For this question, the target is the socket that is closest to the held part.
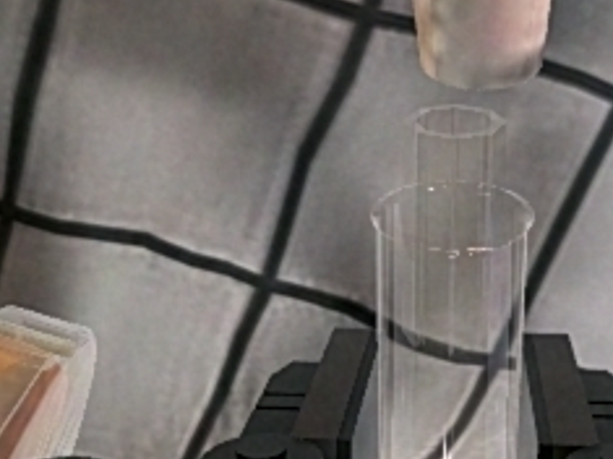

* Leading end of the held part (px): x=455, y=120
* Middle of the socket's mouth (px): x=481, y=63
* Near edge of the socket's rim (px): x=482, y=88
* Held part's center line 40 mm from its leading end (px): x=449, y=400
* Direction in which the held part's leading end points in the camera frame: [0.03, -0.96, -0.27]
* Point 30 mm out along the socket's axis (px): x=481, y=263
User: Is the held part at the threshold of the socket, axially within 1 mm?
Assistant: No
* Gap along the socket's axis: 8 mm
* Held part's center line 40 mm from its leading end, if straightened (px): x=457, y=367
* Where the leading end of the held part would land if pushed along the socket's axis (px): x=454, y=62
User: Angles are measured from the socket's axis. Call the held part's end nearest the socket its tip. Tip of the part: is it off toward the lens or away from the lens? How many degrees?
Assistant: Away from the lens, 10°
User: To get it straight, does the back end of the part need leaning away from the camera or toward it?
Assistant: Away from the camera
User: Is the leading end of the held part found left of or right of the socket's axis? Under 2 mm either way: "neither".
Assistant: Left
